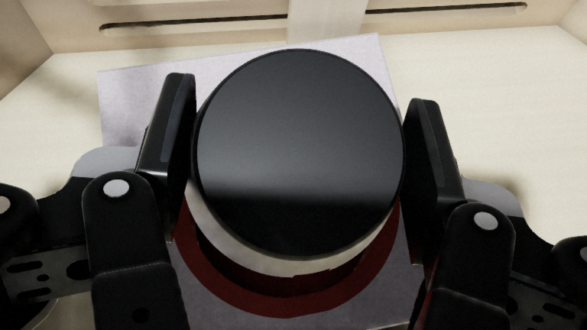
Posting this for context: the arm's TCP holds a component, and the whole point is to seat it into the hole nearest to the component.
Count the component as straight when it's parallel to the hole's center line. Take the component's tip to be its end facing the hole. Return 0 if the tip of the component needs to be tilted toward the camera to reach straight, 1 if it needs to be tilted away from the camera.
0
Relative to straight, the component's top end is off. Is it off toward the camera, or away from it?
toward
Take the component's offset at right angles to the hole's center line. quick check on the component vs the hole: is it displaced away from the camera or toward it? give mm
toward the camera, 1 mm
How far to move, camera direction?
1 mm away from the camera.
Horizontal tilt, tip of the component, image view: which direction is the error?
Left
